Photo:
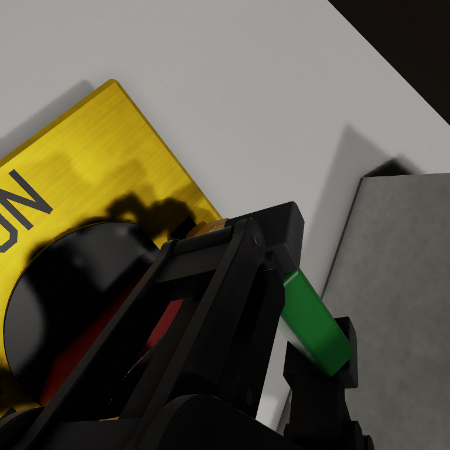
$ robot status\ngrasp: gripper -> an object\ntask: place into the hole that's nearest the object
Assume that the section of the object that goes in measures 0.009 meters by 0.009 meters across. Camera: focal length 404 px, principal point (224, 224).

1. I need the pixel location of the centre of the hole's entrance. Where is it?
(187, 235)
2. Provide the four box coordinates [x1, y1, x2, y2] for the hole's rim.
[171, 217, 203, 253]
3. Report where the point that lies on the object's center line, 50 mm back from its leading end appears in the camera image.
(261, 284)
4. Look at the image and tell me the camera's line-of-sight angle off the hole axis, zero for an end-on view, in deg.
25°
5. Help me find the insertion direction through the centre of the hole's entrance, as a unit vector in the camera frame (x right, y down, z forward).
[-0.50, -0.06, 0.86]
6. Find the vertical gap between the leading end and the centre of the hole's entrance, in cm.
1.18 cm
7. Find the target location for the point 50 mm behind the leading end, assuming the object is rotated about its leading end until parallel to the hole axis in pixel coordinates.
(275, 247)
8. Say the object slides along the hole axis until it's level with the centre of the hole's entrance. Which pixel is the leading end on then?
(185, 231)
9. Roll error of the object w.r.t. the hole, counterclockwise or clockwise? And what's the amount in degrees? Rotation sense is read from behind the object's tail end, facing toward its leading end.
counterclockwise, 1°
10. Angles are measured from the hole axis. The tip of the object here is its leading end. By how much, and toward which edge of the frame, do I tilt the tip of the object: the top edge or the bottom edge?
13° toward the bottom edge
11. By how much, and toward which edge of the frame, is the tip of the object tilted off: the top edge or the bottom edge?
13° toward the top edge
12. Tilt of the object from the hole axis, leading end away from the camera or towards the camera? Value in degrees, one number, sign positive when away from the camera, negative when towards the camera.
2
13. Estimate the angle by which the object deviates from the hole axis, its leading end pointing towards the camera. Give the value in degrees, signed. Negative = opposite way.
-2
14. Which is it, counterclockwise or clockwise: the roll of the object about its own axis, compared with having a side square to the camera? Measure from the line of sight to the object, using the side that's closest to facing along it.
clockwise
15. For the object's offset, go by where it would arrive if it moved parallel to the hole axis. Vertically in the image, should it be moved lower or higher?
Lower
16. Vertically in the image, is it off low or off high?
High
